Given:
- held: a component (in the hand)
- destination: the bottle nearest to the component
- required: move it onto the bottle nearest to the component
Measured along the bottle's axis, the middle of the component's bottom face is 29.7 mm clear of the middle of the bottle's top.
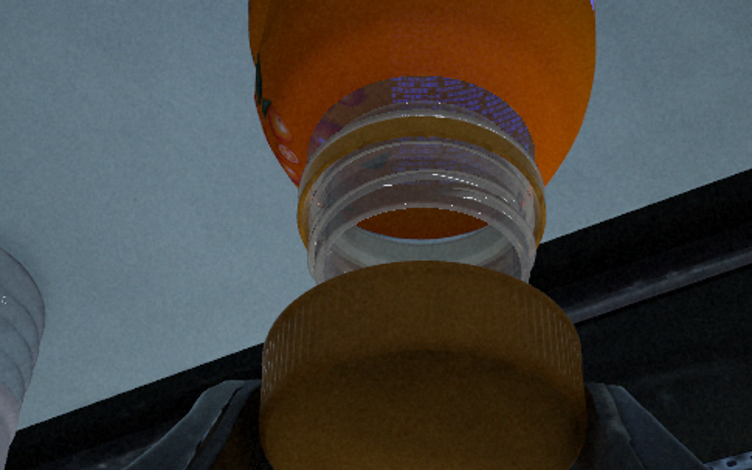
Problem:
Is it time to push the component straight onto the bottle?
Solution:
No. Shift the component 18.7 mm away from the viewer. Then guide it straight on.
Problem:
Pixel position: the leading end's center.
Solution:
(422, 365)
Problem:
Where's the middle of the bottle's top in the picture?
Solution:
(422, 276)
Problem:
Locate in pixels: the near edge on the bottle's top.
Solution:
(421, 201)
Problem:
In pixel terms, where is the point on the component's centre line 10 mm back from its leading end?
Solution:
(423, 432)
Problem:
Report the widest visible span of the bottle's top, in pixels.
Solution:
217 px
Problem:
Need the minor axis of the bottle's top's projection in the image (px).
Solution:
137 px
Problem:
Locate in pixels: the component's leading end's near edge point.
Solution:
(422, 259)
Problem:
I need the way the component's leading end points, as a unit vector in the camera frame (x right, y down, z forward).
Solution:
[-0.02, -0.77, 0.64]
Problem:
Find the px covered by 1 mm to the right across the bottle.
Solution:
6.5
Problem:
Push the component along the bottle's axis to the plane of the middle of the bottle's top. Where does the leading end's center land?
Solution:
(422, 193)
